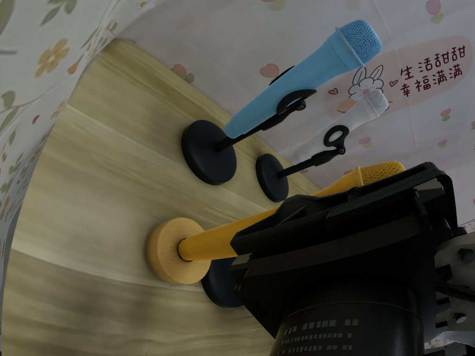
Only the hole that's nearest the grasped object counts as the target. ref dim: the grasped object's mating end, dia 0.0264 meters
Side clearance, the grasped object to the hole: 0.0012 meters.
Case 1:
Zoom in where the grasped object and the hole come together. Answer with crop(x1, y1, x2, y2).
crop(160, 210, 260, 310)
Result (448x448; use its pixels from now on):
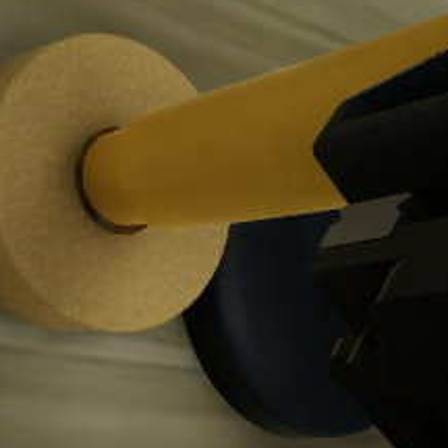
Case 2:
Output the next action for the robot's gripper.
Move the grasped object 1.6 mm further from the camera. Then slide it straight in.
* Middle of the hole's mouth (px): (120, 180)
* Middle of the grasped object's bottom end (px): (119, 178)
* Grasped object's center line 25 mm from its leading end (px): (181, 166)
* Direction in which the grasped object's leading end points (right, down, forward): [-0.75, 0.34, 0.57]
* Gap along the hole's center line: 1.9 mm
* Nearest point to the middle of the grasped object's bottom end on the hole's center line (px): (124, 179)
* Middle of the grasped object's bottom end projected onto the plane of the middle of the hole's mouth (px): (115, 179)
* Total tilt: 1°
